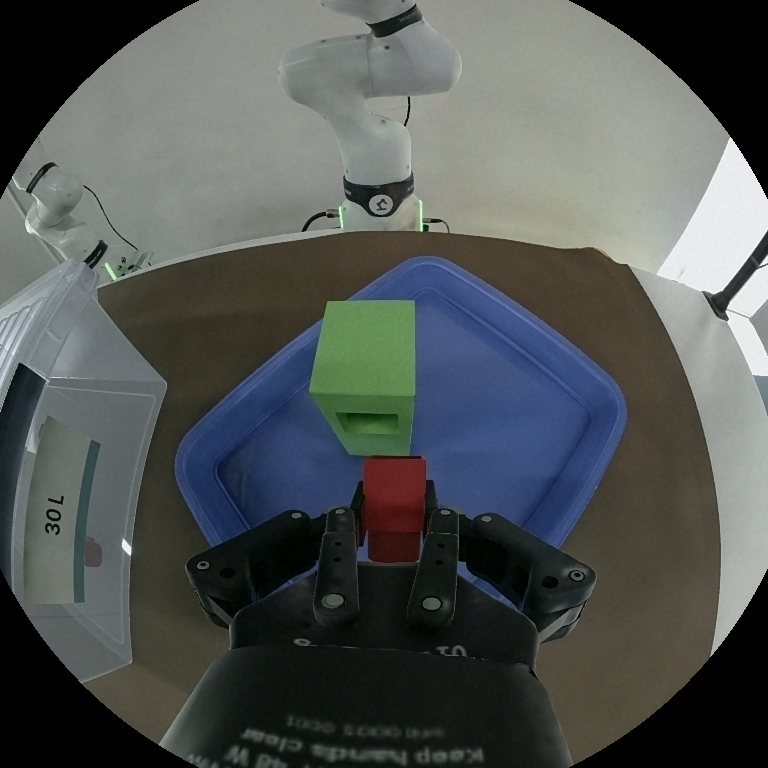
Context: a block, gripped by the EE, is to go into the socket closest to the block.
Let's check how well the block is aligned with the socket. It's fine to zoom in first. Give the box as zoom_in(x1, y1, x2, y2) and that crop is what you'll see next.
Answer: zoom_in(280, 350, 540, 610)
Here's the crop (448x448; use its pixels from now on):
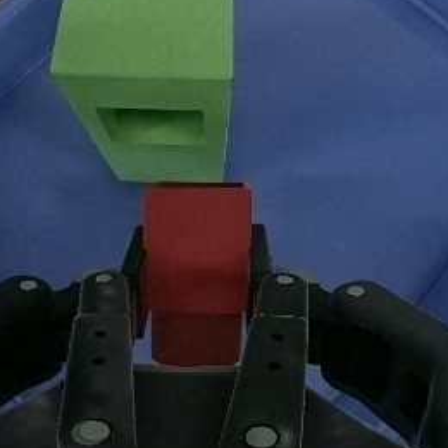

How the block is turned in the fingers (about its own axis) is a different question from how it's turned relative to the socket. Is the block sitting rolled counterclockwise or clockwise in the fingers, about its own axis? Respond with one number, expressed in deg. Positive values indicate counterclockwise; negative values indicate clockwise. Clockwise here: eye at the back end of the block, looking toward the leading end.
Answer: 2

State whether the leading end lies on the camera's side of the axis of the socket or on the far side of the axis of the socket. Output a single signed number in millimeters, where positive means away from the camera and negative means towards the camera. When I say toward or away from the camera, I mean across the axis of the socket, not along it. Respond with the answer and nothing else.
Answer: 3.2

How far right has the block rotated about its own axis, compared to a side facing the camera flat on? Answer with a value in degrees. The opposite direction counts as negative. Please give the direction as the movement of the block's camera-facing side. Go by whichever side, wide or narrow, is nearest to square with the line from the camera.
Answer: -3

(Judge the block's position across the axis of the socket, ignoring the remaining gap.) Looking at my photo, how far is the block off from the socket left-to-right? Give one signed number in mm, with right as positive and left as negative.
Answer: +16.2 mm

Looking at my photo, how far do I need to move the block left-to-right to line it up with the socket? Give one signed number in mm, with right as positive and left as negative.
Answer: -16.2 mm

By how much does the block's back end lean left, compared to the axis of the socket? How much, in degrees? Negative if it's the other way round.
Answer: -2

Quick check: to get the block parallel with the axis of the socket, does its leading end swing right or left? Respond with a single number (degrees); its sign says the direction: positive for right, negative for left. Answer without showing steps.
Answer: 2

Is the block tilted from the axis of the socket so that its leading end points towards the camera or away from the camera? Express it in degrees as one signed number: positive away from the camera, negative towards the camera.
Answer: -17

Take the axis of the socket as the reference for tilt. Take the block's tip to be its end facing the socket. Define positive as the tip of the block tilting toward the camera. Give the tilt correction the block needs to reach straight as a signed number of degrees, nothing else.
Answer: -17
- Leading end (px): (200, 184)
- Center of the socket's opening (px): (153, 128)
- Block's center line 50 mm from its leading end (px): (197, 332)
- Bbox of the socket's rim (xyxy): [93, 107, 204, 145]
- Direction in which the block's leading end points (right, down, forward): [0.02, -0.98, 0.18]
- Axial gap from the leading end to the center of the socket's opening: 17.2 mm
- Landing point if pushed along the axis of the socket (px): (202, 134)
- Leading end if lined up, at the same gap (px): (149, 179)
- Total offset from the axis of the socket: 16.5 mm
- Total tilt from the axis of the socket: 17°
